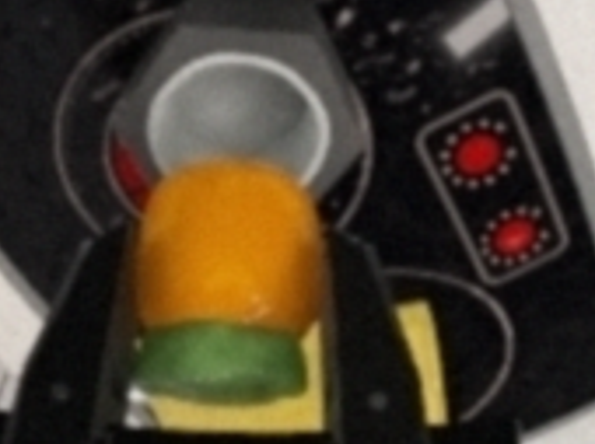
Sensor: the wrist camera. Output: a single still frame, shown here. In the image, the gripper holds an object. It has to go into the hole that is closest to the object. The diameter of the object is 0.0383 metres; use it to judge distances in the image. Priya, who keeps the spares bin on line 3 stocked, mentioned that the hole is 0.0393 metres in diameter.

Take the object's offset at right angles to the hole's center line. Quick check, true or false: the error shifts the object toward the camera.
False
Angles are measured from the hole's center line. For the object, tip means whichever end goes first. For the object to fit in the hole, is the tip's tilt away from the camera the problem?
No
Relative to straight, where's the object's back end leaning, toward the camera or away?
It's leaning away from the camera.
